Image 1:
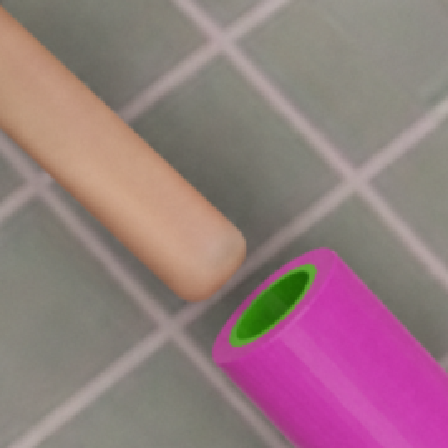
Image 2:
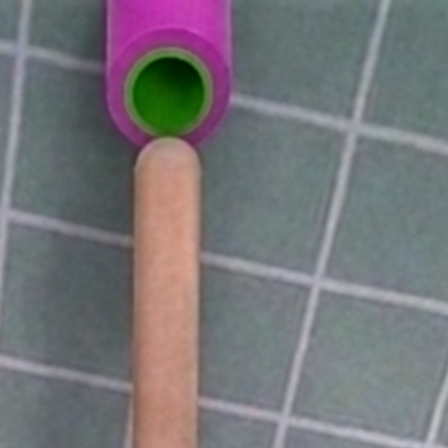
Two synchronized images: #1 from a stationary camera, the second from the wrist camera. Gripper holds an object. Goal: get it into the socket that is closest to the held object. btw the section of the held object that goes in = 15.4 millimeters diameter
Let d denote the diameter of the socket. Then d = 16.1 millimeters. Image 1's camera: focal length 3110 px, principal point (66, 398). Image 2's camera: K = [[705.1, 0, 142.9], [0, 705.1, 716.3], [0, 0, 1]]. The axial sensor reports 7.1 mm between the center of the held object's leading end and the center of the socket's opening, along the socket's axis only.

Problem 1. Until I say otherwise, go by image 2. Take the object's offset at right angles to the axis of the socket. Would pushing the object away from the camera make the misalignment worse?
Yes

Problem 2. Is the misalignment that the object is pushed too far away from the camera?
Yes

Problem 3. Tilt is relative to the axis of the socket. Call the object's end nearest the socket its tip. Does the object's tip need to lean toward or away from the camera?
It needs to lean away from the camera.

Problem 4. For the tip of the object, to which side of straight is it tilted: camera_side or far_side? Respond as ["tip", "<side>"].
["tip", "camera_side"]
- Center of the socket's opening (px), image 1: (272, 305)
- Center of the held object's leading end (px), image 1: (225, 278)
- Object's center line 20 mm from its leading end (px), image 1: (140, 199)
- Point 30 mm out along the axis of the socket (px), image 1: (154, 180)
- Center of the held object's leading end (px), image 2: (167, 154)
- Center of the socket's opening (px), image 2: (168, 95)
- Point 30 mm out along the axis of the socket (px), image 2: (168, 214)
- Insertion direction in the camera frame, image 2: [0.01, -0.99, 0.14]
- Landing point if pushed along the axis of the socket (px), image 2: (167, 127)
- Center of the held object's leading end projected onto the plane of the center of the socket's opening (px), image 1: (252, 307)
